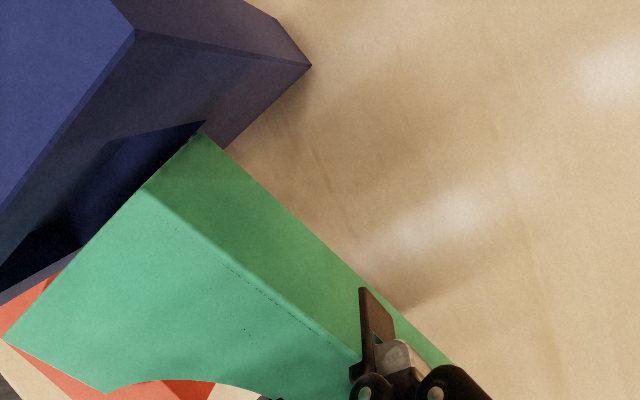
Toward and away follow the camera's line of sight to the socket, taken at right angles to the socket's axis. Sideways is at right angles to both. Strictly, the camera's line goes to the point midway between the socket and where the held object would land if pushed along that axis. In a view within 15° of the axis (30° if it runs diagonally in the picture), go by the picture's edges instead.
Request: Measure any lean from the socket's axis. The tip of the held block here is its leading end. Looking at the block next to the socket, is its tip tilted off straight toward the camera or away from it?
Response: Its tip is tilted off toward the camera.
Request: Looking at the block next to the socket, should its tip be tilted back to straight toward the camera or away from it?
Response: Its tip should be tilted back away from the camera.
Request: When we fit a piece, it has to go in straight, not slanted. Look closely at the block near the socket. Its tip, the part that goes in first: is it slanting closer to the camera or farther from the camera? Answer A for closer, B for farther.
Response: A
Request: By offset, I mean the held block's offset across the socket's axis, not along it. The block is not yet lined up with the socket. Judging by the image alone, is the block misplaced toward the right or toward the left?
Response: Toward the left
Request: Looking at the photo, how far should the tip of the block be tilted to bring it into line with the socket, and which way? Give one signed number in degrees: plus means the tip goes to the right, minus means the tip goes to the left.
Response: 10°
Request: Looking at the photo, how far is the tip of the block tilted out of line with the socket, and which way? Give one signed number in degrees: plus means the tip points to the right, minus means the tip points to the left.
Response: -10°
